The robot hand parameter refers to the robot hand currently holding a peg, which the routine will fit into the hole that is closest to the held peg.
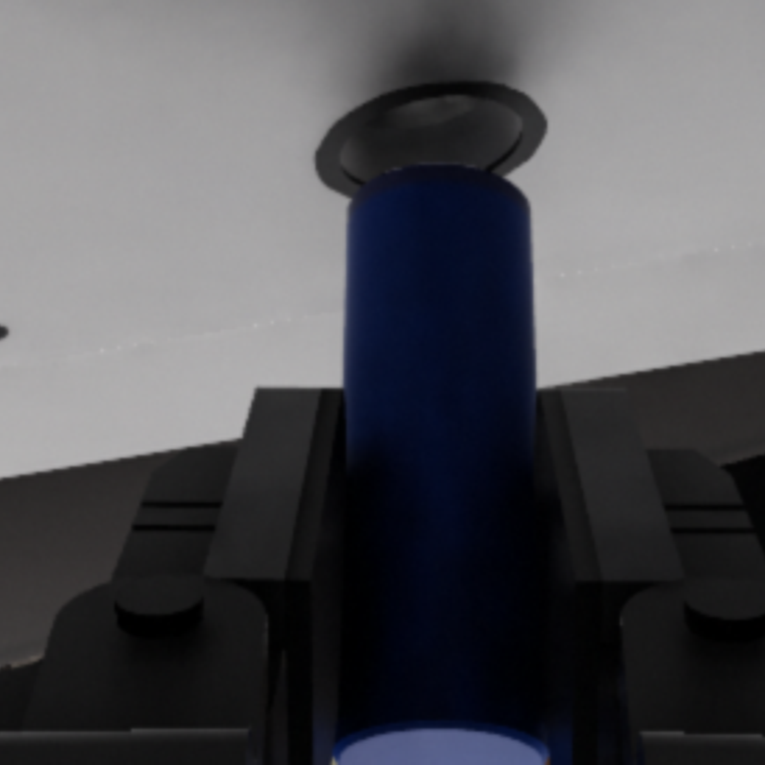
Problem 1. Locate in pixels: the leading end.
(438, 210)
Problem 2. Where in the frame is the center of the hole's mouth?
(431, 146)
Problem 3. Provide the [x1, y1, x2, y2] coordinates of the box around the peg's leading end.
[347, 158, 530, 258]
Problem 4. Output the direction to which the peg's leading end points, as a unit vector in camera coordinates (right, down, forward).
[0.01, -0.84, 0.54]
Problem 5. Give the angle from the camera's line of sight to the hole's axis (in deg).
60
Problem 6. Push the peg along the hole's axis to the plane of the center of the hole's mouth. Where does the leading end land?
(420, 125)
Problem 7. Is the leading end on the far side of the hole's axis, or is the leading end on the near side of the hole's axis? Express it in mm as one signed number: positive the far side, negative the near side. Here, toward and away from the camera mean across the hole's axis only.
-4
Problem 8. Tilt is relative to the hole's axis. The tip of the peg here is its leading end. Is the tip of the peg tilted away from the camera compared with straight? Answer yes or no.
yes
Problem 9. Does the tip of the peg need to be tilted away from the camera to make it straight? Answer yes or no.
no
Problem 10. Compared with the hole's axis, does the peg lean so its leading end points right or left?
Right
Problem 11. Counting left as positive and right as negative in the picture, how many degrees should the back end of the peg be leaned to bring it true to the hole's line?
-10°
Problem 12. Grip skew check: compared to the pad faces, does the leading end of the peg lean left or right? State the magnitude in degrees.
0°
